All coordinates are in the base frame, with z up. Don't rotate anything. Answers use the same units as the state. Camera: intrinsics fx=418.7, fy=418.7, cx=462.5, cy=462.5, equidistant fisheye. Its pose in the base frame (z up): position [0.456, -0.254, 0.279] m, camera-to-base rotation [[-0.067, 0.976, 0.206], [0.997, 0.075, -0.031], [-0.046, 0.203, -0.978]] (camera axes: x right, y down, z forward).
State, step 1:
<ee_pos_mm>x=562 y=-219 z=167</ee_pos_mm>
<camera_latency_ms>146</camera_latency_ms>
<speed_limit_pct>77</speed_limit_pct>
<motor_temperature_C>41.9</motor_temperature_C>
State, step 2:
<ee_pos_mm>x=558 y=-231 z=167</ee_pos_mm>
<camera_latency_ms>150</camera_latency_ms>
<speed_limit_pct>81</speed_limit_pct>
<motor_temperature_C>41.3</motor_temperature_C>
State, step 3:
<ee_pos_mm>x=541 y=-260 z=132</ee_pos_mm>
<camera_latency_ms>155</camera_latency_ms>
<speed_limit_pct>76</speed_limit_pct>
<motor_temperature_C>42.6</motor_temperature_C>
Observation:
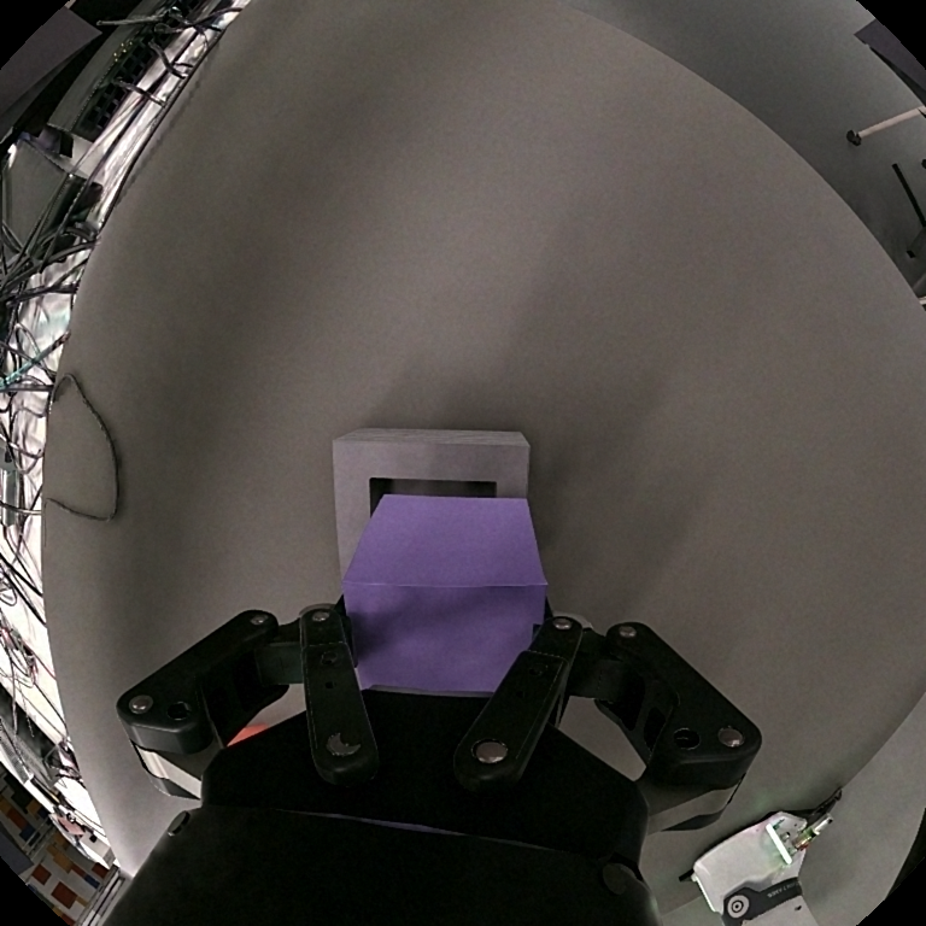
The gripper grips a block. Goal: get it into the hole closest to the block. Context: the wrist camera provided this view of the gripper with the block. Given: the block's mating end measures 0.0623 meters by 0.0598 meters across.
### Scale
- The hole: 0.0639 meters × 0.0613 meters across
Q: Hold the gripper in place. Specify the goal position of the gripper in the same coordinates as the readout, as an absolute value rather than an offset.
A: x=541 y=-260 z=132
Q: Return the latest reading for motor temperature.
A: 42.6 C
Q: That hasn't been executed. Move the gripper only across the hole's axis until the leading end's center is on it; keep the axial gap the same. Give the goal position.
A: x=543 y=-273 z=132
